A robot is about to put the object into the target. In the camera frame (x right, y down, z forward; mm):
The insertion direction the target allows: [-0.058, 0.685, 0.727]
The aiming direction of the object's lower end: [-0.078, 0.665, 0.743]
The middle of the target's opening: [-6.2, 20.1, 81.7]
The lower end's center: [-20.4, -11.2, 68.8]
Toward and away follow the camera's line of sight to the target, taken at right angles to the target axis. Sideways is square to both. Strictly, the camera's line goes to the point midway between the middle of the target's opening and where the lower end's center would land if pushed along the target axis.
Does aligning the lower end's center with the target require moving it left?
No
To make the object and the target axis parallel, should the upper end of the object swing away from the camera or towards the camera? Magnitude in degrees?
Away, 1.7°
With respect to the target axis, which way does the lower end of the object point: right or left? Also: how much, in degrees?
Left, 0.8°
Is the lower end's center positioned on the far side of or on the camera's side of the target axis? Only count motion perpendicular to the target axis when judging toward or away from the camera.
Far side
